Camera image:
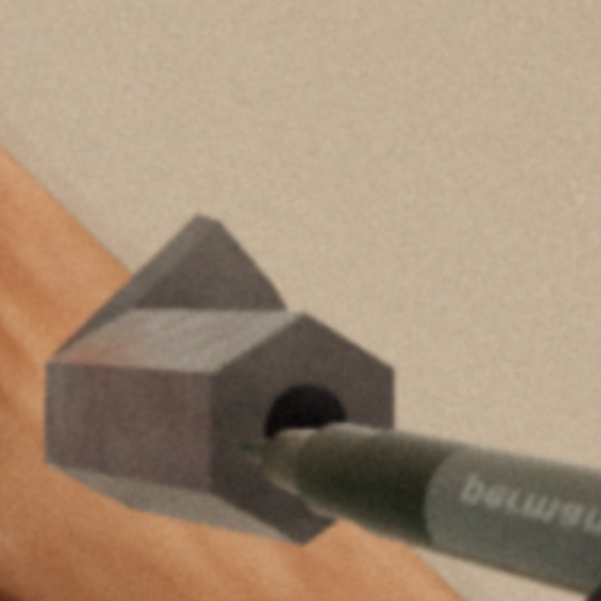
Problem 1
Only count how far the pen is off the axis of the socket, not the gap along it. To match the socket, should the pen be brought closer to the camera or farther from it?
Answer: Farther
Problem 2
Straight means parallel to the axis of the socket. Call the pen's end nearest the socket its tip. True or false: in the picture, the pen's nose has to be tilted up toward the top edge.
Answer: False
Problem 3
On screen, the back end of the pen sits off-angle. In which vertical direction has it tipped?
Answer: Down
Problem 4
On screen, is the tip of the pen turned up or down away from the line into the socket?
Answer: up
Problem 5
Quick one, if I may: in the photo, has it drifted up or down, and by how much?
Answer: Down, 3 mm
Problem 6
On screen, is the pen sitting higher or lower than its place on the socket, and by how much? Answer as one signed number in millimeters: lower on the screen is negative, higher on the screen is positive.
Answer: -3 mm
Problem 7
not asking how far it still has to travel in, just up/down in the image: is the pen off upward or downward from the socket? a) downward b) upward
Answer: a
